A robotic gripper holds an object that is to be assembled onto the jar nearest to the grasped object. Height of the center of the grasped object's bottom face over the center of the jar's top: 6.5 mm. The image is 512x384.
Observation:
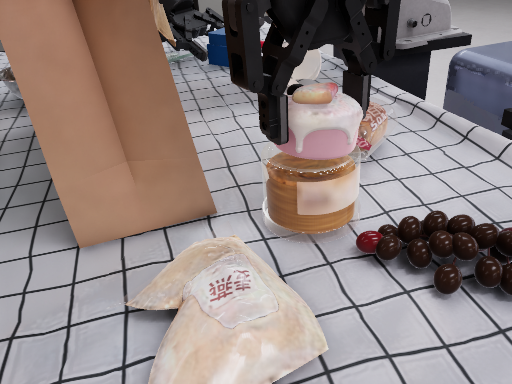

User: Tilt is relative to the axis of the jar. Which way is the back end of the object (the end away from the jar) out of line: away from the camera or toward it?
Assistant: Away from the camera

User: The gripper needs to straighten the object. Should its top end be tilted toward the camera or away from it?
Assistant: toward

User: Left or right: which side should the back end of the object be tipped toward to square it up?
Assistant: Left

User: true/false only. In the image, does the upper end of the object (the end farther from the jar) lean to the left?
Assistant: false
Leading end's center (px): (314, 144)
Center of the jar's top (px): (310, 150)
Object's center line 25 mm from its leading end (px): (316, 114)
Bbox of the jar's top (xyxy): [261, 130, 360, 173]
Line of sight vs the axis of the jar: 64°
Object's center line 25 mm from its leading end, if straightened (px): (313, 115)
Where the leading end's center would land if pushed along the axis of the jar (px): (314, 151)
